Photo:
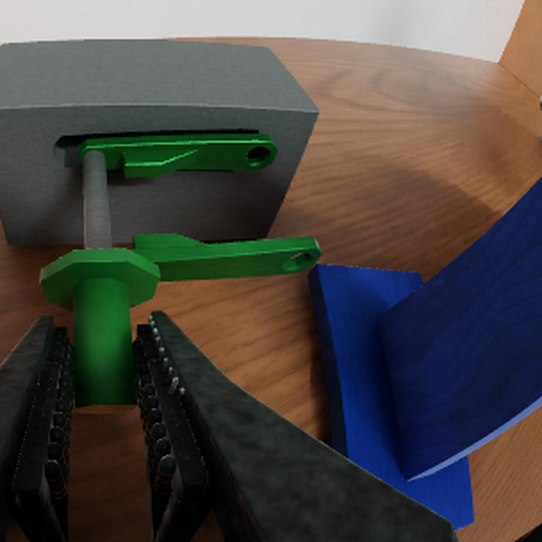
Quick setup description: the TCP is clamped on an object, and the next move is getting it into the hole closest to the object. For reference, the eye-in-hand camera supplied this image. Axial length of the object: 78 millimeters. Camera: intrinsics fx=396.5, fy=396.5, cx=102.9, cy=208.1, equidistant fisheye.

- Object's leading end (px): (180, 148)
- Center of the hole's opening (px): (162, 151)
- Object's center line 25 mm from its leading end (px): (195, 208)
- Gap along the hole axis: 1.3 mm
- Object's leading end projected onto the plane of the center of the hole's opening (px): (180, 145)
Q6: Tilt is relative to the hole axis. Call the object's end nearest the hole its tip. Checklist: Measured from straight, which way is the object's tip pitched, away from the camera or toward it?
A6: The tip is pitched 5° toward the camera.
